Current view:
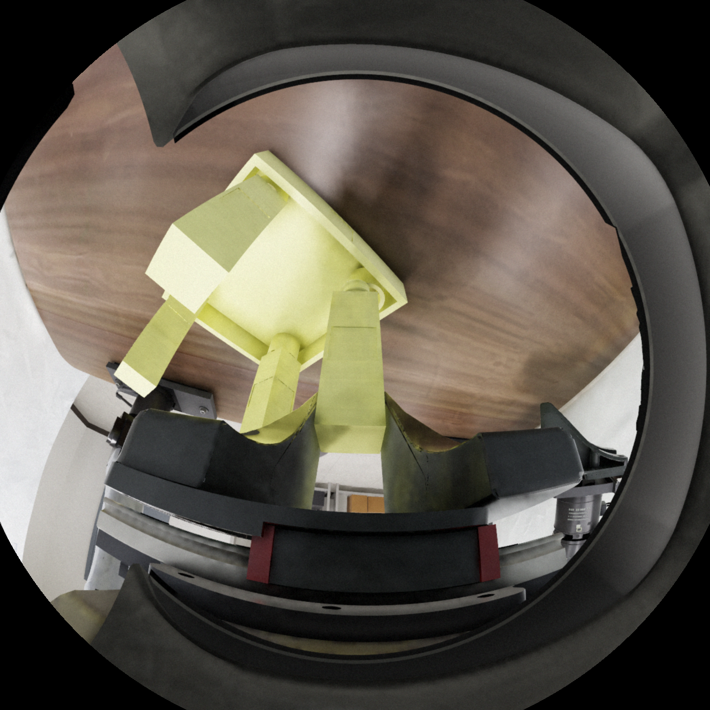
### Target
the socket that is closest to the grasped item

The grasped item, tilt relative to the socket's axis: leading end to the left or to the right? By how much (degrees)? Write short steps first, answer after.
Leading end at (356, 289)
50 mm back along its center line: (354, 332)
If it were straight, that would be at (355, 331)
The difference has a component of 0.6 px to the left
At about 1.58 px/mm, that's 0.6 / 1.58 = 0.4 mm
Its back end leans asin(0.4 / 50) = 0° that way
Answer: 0°

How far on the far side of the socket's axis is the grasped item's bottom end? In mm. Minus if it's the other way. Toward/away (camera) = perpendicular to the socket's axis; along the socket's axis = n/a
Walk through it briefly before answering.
Leading end at (356, 289), socket at (365, 299)
Gap along the axis ≈ 4.1 mm
Pushed straight in, it lands at (356, 286)
Its miss has a component of 12.7 px nearer to the camera
Scale that way ≈ 1.04 px/mm
Offset = 12.7 / 1.04 = 12.2 mm
Answer: -12.2
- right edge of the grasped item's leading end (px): (369, 289)
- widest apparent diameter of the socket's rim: 31 px
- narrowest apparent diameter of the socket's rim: 25 px
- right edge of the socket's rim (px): (380, 299)
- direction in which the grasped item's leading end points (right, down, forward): [0.02, -0.72, 0.69]
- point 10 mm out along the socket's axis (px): (365, 306)
